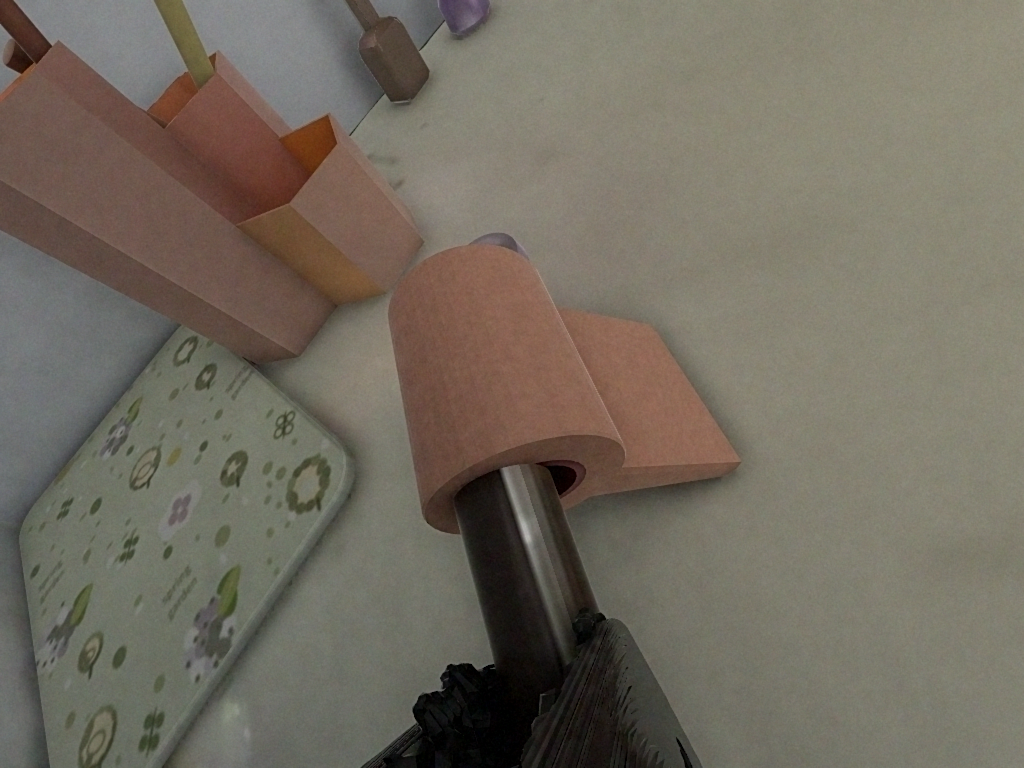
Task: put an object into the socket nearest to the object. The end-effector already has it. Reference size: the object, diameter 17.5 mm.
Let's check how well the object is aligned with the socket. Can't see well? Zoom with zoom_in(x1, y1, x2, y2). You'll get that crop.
zoom_in(270, 378, 660, 768)
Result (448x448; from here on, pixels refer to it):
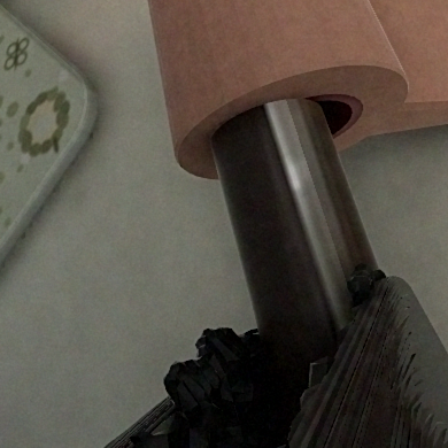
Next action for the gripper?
Move the object 4 mm right and 5 mm away from the camera. Then push it straight in.
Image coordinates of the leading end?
(267, 129)
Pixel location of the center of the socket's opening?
(296, 130)
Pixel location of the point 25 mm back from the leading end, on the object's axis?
(324, 314)
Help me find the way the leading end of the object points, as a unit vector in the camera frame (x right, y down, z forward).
[-0.29, -0.77, 0.57]
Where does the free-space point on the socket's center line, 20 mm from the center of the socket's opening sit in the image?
(340, 263)
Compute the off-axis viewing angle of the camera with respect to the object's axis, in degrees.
67.8°
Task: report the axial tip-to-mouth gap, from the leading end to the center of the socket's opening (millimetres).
0 mm
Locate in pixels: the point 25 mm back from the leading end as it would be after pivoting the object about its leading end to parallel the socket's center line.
(322, 315)
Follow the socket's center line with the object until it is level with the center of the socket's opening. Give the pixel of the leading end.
(267, 127)
